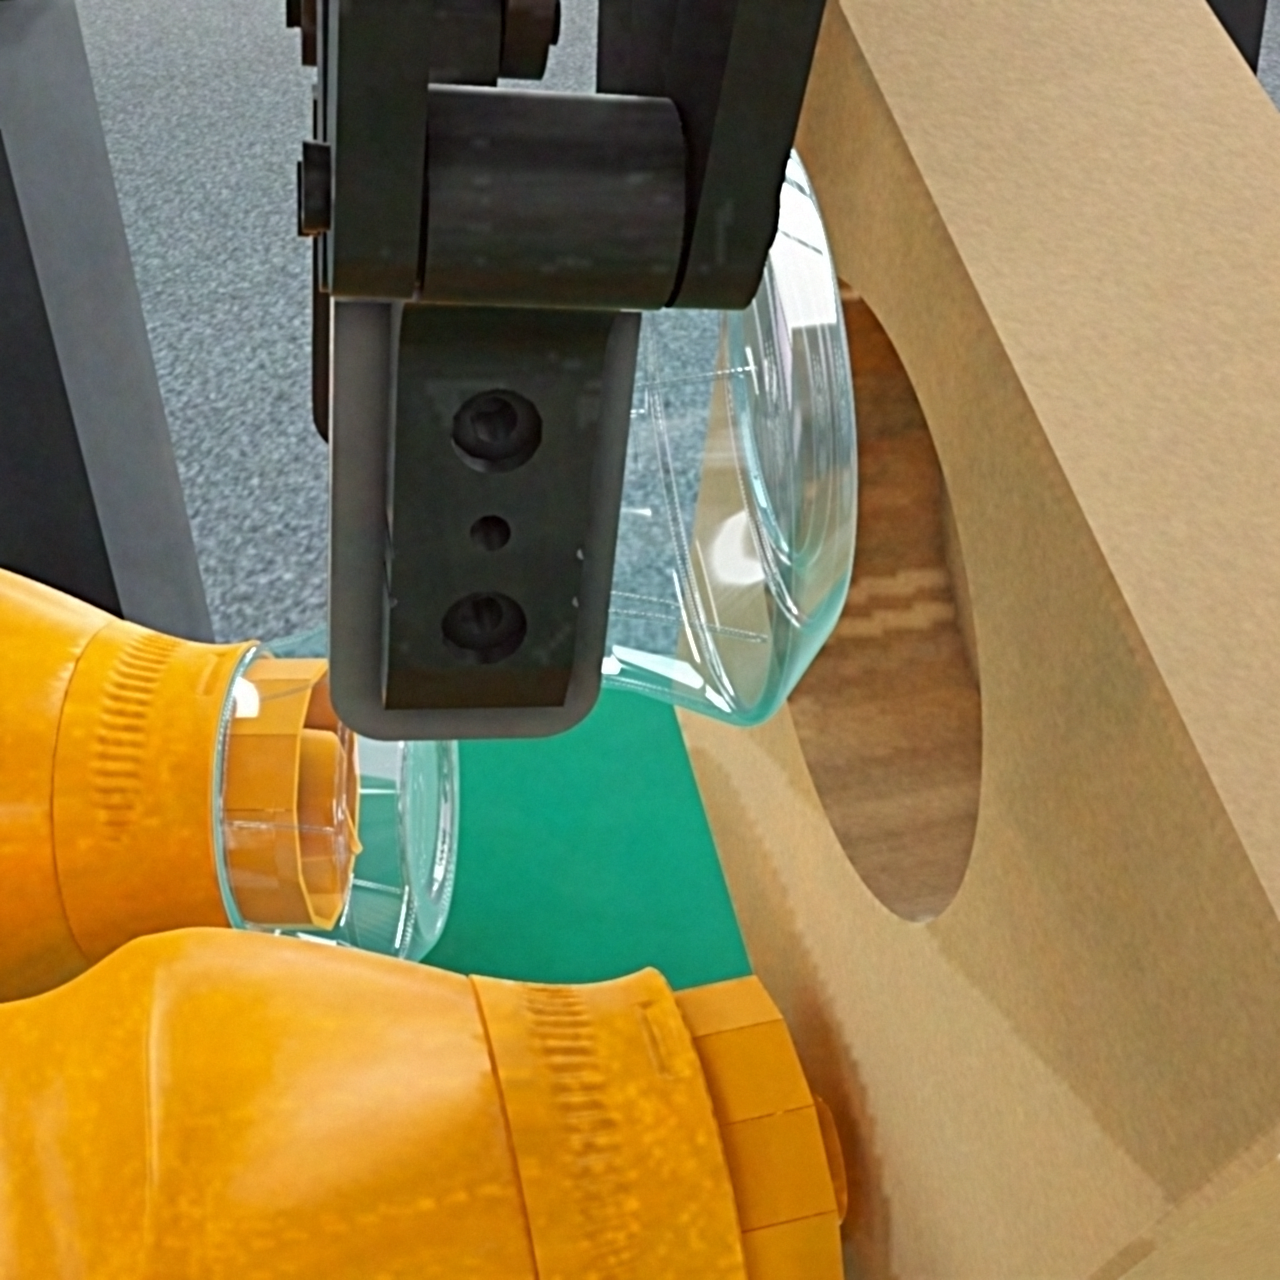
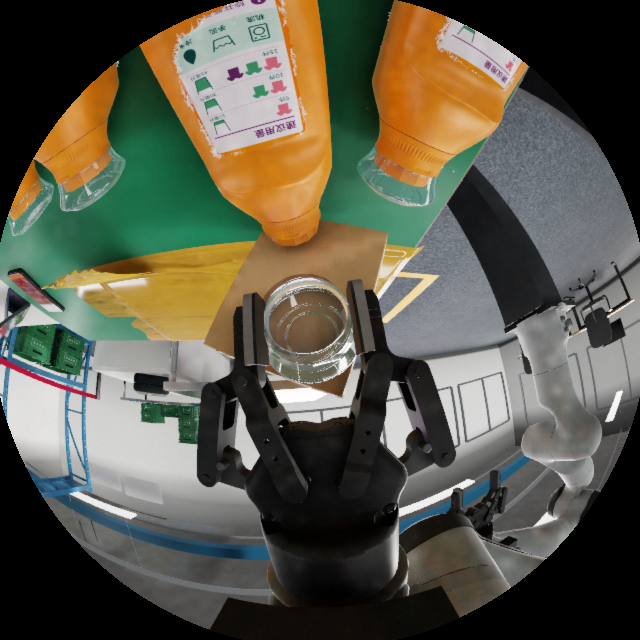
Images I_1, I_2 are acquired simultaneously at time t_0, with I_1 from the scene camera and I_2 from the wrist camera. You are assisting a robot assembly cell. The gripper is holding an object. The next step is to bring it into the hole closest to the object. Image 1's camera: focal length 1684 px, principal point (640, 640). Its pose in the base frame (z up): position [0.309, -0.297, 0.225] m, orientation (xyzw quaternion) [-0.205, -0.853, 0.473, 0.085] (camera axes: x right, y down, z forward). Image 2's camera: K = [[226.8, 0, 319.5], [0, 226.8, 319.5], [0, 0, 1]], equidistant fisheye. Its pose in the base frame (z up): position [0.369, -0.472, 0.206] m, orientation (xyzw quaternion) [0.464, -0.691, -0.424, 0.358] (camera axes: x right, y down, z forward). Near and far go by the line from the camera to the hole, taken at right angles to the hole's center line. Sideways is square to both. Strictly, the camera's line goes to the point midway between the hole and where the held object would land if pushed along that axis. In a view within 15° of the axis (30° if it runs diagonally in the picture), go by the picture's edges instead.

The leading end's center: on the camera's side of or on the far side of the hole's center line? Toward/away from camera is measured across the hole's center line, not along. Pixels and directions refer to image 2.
Camera's side

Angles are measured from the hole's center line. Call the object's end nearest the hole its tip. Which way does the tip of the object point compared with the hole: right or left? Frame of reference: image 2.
Left

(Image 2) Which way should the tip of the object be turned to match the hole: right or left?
Right
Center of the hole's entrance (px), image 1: (848, 599)
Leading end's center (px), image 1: (787, 383)
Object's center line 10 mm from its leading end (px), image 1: (684, 396)
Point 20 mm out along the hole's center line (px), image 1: (653, 633)
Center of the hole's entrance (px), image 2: (300, 311)
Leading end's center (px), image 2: (311, 336)
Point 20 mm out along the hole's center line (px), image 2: (294, 298)
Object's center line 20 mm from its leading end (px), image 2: (308, 325)
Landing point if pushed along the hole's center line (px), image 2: (312, 338)
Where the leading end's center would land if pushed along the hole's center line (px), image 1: (827, 377)
